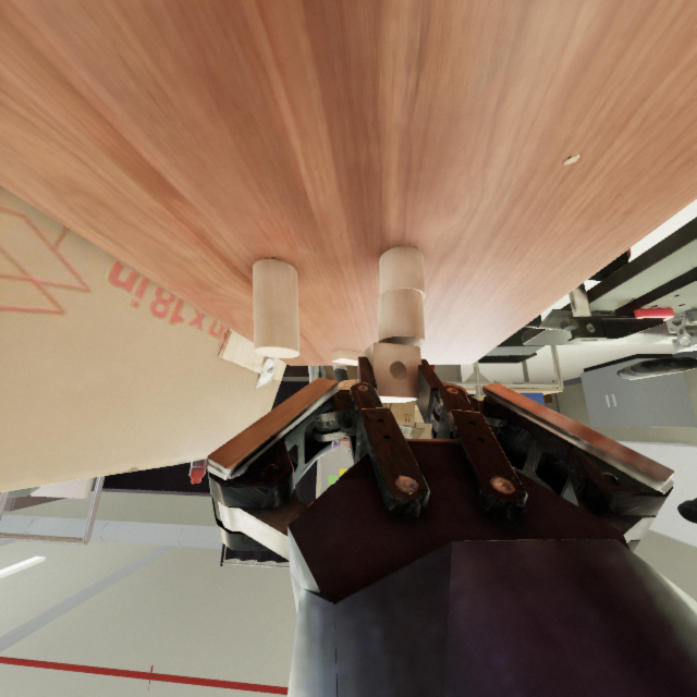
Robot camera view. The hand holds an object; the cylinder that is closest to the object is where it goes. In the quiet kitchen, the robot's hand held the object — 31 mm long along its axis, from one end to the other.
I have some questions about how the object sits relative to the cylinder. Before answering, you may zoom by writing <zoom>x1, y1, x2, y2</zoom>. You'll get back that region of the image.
<zoom>330, 280, 460, 410</zoom>
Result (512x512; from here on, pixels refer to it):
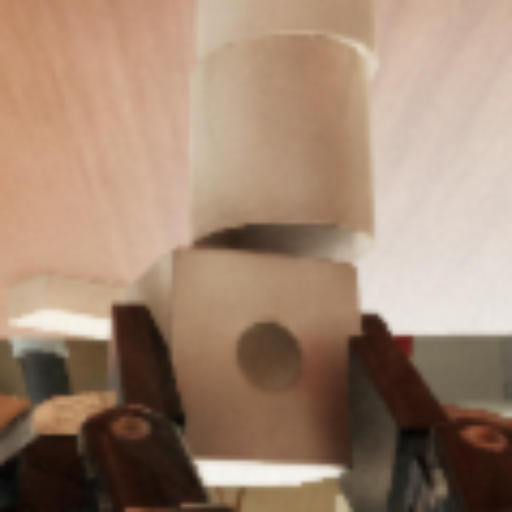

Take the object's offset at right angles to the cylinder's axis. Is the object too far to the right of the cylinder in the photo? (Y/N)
N

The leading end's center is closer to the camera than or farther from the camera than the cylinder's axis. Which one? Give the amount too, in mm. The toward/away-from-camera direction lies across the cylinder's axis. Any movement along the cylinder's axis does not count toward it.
Hard to tell from this view: somewhere between 4 mm closer and 7 mm farther. A closer look or another angle would help.

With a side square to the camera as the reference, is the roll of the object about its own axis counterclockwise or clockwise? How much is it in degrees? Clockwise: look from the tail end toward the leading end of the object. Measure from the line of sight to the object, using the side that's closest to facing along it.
21 deg clockwise

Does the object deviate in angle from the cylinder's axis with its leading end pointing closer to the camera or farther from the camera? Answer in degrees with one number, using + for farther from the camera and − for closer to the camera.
1

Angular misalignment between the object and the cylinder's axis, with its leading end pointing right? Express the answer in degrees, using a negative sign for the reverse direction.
0

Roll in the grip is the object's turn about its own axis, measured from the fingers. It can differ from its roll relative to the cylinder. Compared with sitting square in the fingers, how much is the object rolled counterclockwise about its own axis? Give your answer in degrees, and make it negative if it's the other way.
-11

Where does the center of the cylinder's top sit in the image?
(281, 251)

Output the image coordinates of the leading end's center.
(231, 278)

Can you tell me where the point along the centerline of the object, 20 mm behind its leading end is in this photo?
(232, 405)

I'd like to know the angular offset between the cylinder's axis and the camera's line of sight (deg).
74

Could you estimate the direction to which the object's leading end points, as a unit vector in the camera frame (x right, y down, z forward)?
[0.03, -0.96, 0.28]

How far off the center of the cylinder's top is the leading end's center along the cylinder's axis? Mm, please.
4 mm

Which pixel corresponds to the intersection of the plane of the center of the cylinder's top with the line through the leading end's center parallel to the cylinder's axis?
(230, 253)

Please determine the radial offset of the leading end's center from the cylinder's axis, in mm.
8
